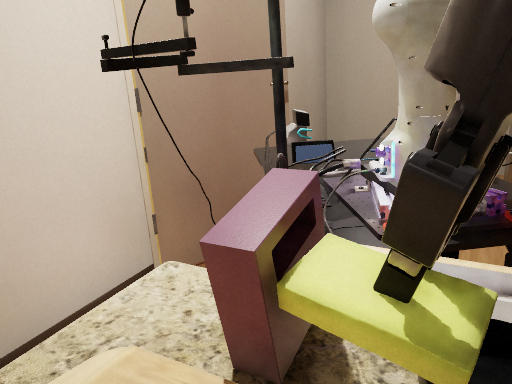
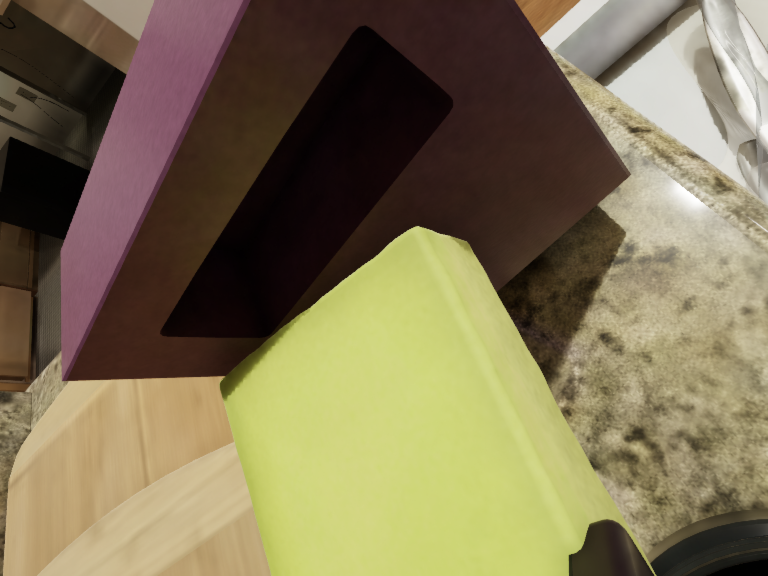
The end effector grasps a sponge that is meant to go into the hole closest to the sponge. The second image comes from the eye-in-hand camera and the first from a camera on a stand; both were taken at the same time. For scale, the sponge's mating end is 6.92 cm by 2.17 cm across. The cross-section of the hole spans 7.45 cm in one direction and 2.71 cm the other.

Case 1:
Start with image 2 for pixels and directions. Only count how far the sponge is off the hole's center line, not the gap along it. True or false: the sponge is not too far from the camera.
False

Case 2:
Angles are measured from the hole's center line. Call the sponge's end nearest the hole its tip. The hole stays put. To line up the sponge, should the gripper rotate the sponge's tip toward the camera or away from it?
Rotate the tip 11° away from the camera.

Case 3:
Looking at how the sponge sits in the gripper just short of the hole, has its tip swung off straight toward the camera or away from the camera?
Its tip has swung 11° toward the camera.
